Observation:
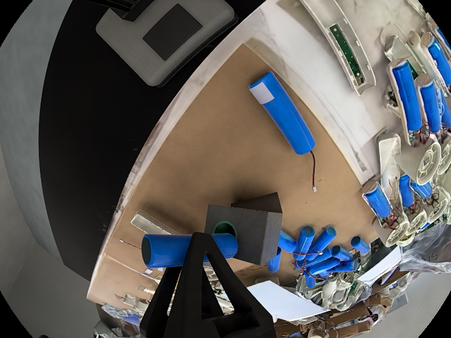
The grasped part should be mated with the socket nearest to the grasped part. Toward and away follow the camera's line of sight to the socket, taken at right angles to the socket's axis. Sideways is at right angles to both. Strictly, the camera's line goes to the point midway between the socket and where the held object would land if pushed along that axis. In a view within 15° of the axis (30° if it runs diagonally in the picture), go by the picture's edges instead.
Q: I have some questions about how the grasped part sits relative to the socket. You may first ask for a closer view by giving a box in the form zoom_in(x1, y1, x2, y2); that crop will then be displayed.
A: zoom_in(120, 190, 260, 330)
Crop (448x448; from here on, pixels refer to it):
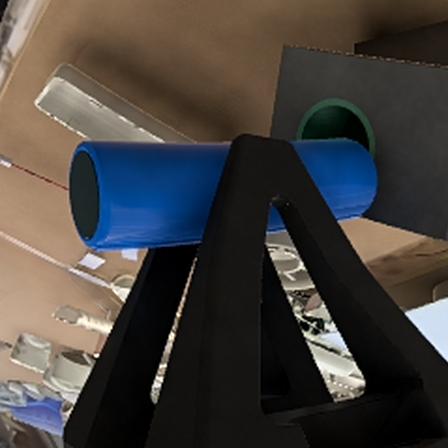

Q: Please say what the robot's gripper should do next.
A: Tilt the grasped part's tail end 11° nearer to the camera, pivoting on its leading end. Move the grasped part 10 mm toward the top of the picture and 5 mm further from the camera. Then slide it straight in.
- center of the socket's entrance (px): (333, 146)
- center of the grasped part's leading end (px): (349, 178)
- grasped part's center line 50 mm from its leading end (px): (187, 193)
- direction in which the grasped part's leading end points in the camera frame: [0.72, 0.21, 0.67]
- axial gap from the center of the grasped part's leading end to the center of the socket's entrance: 2 mm
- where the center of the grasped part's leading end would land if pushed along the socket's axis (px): (353, 177)
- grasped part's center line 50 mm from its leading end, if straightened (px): (215, 199)
